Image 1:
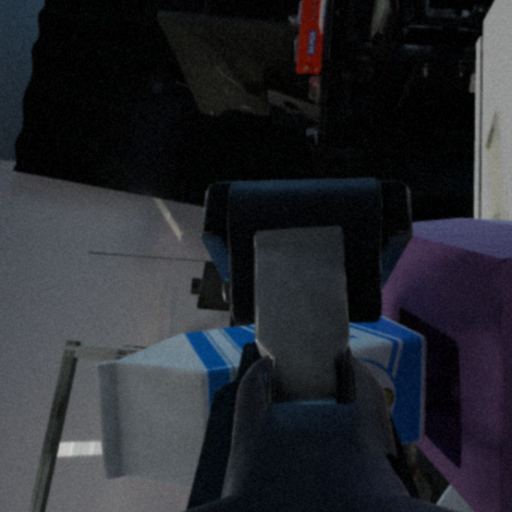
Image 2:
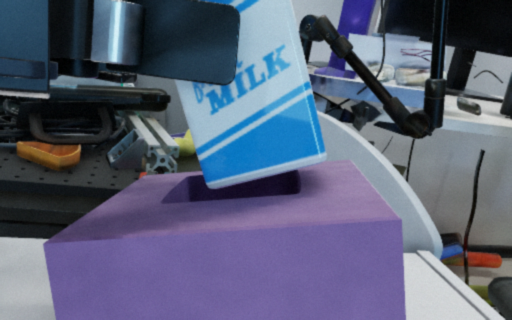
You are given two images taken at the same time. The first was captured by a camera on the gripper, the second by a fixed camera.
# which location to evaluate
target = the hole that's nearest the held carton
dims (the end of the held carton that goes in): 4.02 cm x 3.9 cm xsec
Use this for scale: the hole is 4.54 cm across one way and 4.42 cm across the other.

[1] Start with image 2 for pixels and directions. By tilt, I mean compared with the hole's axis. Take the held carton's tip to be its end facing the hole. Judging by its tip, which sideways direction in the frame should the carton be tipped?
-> Left
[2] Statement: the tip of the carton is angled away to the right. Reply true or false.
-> true
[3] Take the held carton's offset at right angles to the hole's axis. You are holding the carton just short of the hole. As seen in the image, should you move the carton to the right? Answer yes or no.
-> No
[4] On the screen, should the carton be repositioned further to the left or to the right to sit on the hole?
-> It should be repositioned further to the left.
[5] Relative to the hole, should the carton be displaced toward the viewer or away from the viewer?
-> Away from the viewer
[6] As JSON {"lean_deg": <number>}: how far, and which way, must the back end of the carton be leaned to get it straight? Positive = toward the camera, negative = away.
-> {"lean_deg": -2}
